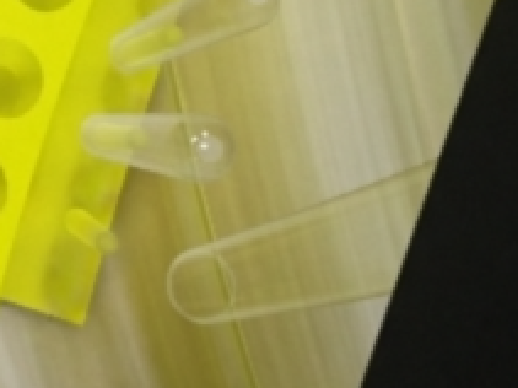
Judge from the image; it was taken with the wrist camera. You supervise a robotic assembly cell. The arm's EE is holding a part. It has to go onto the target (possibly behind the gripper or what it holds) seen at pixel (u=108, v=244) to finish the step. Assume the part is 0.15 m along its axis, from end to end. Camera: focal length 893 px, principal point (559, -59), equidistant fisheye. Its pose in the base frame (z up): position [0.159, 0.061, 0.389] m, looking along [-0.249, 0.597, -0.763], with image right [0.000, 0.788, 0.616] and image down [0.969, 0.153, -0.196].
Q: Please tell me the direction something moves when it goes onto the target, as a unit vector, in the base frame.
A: [0.00, 0.00, -1.00]
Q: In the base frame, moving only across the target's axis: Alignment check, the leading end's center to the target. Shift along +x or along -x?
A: +x
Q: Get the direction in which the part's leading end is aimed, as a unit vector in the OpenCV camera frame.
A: [-0.67, 0.40, 0.62]
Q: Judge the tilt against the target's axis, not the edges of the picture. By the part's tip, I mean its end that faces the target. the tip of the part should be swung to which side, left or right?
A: right
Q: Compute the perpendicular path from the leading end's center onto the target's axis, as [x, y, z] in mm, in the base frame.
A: [1.7, -4.3, 0.0]
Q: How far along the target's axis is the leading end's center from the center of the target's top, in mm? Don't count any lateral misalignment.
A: Can't tell exactly from nearly end-on: roughly 73 to 100 mm. A side view would help.
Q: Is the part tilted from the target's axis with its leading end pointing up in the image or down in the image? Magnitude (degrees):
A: 13 degrees down
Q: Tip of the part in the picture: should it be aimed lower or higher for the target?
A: higher
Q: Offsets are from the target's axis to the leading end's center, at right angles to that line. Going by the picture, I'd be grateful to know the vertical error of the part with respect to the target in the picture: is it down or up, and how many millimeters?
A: Up, 2 mm
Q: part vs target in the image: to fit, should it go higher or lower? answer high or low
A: low
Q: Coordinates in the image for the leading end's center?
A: (202, 286)
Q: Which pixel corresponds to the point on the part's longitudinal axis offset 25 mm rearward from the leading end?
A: (252, 274)
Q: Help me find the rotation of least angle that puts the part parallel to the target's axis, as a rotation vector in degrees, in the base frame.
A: [6, 13, 0]
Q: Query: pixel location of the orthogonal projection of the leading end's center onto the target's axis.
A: (181, 294)
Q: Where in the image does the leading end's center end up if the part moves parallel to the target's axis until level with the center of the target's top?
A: (123, 239)
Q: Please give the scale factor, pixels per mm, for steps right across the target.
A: 3.4
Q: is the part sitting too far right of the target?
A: yes
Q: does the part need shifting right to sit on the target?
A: no
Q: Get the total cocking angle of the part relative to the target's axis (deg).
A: 15
